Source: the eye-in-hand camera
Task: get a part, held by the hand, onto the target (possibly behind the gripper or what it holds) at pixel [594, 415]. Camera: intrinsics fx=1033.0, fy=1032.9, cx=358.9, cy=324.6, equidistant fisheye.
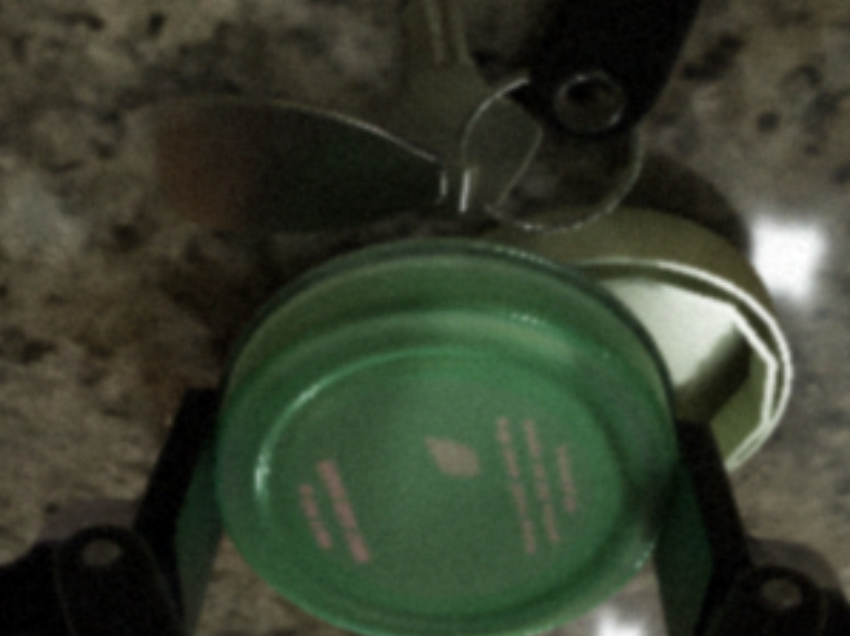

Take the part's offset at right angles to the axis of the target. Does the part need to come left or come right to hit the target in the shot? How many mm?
Right, 24 mm
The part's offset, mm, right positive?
-24 mm
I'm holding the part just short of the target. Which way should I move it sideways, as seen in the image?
Right.
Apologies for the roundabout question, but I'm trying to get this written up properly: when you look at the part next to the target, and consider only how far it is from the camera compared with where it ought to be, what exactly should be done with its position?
Move it farther from the camera
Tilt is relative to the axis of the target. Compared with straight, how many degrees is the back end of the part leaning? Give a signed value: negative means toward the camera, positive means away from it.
-12.4°
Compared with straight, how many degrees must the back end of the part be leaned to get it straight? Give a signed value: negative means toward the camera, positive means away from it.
+12.4°
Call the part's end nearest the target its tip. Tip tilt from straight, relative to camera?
12.4° away from the camera.
